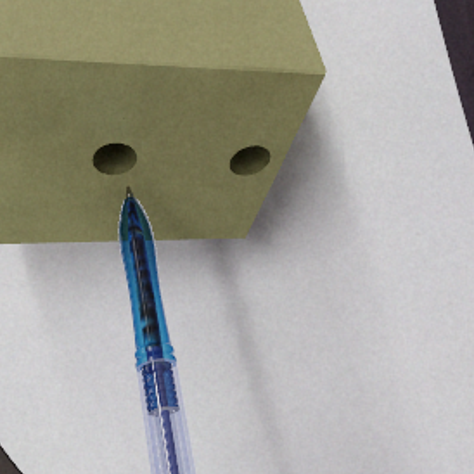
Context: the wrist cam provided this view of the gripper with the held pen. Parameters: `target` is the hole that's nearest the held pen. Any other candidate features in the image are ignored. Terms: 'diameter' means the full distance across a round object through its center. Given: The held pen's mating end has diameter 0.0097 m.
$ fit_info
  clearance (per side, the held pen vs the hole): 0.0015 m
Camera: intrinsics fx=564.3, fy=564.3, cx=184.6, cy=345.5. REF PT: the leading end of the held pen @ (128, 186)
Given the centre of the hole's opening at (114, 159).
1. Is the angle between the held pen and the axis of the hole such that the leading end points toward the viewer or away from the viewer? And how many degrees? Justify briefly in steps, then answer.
If it were straight, the held pen would be seen about 50° from end-on
It's seen about 51° from end-on
Its tail end leans 51 - 50 = 1° away from the viewer, so its leading end points toward the viewer
So: 1° toward

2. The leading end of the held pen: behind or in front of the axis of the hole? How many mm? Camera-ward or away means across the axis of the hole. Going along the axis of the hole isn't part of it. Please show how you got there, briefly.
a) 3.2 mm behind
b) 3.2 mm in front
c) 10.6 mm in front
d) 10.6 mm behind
Leading end at (128, 186), hole at (114, 159)
Gap along the axis ≈ 7.3 mm
Pushed straight in, it lands at (124, 166)
Its miss has a component of 7.9 px away from the viewer
Scale that way ≈ 2.45 px/mm
Offset = 7.9 / 2.45 = 3.2 mm
So: a

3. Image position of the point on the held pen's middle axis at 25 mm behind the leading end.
(139, 260)

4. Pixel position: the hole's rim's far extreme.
(117, 174)

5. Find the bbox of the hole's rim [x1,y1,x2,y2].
[92, 143, 137, 175]

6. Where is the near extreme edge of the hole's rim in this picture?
(112, 143)

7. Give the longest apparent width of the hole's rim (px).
45

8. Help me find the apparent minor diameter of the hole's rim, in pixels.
32

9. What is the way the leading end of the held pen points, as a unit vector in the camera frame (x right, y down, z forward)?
[-0.17, -0.91, 0.38]

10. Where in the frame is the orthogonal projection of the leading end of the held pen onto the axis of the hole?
(118, 179)
